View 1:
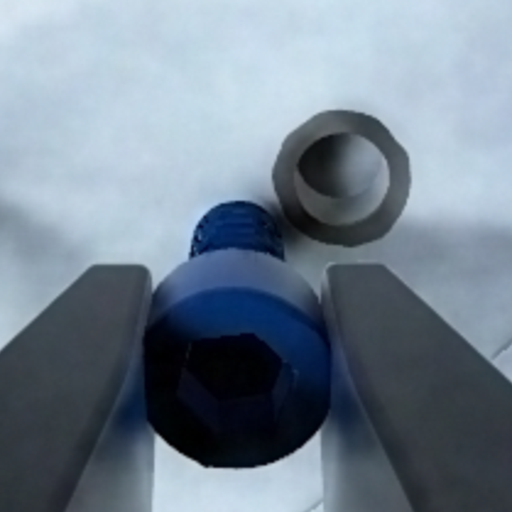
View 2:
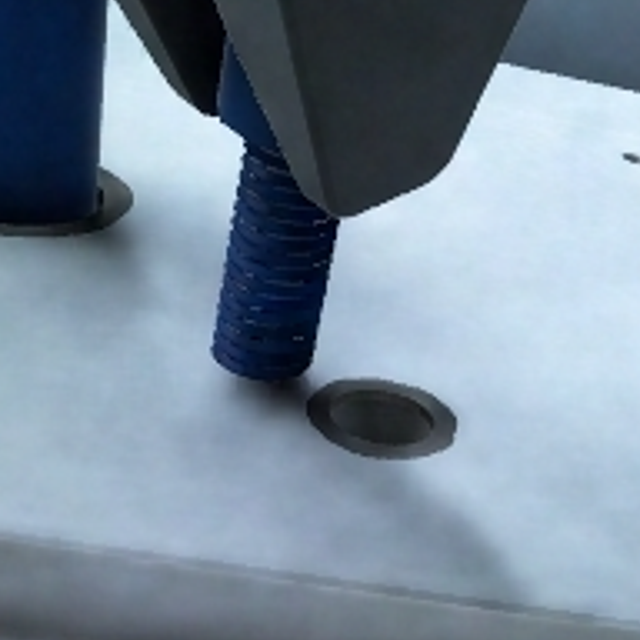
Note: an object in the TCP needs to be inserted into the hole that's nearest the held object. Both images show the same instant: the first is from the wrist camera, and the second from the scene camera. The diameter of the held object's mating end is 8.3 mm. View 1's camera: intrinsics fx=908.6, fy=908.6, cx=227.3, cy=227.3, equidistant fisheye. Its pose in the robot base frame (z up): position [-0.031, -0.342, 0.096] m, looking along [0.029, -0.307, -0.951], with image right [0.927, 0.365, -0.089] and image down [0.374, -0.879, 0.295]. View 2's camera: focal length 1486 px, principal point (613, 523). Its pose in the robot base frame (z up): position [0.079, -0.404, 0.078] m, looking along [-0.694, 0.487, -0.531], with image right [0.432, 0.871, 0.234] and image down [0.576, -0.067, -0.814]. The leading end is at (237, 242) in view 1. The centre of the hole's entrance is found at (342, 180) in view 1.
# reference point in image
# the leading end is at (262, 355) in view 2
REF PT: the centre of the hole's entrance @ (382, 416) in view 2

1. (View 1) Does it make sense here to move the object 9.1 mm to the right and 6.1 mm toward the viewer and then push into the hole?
Not yet. Swing the object's back end 4 deg to the left, pivoting on its leading end. Then make that move, and push it straight in.
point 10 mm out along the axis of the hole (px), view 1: (346, 210)
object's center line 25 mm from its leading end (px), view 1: (236, 361)
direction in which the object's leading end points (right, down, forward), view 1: [0.01, -0.30, 0.95]
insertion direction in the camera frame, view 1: [0.09, -0.29, 0.95]
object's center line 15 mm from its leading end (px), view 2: (291, 192)
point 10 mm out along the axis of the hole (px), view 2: (401, 310)
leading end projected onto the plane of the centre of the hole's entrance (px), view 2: (259, 378)
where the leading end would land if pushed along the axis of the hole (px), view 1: (239, 235)
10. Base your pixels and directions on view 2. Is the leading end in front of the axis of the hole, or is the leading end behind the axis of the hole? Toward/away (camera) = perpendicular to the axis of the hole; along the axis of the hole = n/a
behind
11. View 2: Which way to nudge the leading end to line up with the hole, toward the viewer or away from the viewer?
toward
